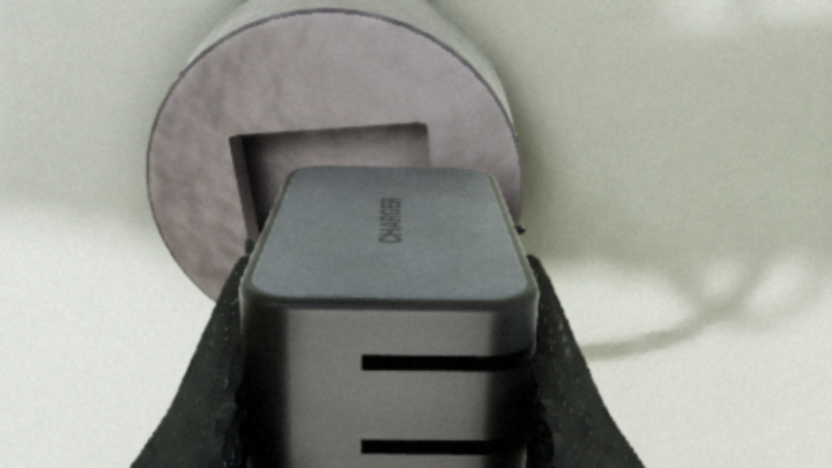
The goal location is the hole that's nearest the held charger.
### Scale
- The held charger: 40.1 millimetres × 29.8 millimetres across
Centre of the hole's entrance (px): [336, 196]
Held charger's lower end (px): [390, 235]
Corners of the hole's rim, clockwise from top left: [227, 135], [427, 121], [436, 252], [252, 264]
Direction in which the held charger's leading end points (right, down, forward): [-0.02, -0.34, 0.94]
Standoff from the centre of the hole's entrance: 0.0208 m
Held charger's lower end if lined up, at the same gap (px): [328, 243]
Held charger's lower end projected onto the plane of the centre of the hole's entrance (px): [391, 188]
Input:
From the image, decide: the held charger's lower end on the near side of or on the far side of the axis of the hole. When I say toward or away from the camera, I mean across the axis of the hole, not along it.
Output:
Near side
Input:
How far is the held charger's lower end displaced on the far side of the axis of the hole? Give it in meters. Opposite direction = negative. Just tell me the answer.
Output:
-0.0032
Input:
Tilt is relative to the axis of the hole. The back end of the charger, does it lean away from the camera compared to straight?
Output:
No
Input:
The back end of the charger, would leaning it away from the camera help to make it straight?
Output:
Yes
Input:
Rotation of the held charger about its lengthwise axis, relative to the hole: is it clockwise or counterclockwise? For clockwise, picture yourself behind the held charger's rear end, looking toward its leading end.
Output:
Clockwise
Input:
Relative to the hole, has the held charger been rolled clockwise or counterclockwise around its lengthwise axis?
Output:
Clockwise
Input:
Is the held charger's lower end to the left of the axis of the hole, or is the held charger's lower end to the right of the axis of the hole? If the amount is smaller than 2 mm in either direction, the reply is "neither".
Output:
Right
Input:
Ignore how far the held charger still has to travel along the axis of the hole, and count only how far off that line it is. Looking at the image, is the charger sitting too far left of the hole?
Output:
No
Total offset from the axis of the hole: 0.0127 m
